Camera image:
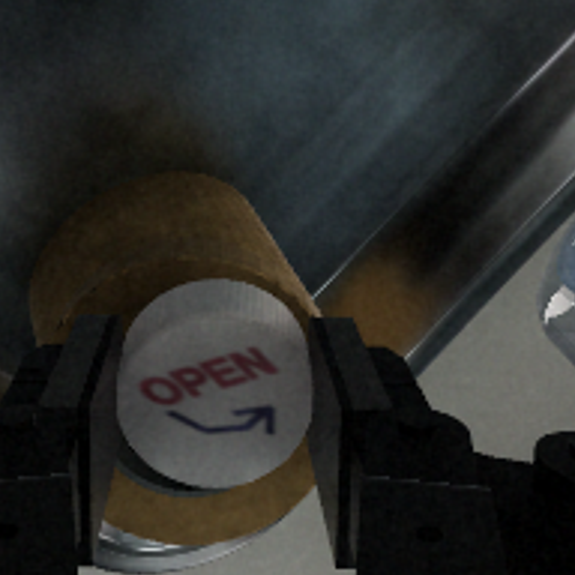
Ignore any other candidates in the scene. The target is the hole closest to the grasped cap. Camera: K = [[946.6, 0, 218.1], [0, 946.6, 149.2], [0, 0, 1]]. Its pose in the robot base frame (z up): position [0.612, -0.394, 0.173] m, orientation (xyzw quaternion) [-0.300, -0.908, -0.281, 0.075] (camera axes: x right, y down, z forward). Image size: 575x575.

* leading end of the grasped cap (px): (214, 365)
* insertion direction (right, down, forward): [-0.01, -0.17, 0.99]
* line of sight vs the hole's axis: 25°
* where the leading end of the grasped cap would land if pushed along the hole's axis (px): (214, 337)

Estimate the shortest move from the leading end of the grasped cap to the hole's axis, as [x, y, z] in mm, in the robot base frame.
[11.4, 7.6, 2.9]

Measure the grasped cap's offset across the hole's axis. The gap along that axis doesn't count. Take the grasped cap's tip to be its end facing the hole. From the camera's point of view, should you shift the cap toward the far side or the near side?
The far side

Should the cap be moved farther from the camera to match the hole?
Yes

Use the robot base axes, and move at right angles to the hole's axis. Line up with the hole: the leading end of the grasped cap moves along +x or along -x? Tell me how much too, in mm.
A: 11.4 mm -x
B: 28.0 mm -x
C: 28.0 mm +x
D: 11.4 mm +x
D

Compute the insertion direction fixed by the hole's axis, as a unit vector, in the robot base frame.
[-0.06, 0.43, -0.90]

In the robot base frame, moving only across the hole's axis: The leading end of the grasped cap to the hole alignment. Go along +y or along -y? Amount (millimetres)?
+y, 7.6 mm
